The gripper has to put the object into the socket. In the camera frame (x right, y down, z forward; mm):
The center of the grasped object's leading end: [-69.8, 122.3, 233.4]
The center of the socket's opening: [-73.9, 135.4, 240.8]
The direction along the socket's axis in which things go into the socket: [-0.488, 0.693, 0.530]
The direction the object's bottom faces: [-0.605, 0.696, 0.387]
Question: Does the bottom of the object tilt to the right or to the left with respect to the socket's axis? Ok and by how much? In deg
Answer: 8.2° left

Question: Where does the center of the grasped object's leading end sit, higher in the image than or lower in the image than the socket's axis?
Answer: Higher

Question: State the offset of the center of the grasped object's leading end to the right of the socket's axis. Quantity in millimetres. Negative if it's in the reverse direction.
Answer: -3.7

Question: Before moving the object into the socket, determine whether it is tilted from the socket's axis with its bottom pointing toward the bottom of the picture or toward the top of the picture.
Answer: Down
